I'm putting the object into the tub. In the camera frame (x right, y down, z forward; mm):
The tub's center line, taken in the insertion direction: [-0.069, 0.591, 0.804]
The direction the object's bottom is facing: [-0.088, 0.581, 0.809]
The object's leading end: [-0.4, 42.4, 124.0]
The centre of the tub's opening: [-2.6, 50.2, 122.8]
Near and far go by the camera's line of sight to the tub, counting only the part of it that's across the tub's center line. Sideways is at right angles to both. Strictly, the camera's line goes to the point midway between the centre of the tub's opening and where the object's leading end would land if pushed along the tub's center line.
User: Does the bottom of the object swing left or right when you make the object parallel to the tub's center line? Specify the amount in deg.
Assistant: Right, 1 degree
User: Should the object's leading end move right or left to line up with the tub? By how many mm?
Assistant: Left, 0.5 mm
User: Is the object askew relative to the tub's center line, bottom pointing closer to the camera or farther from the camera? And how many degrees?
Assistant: 0 degrees
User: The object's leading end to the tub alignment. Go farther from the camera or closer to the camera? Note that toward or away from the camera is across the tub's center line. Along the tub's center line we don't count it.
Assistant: Closer
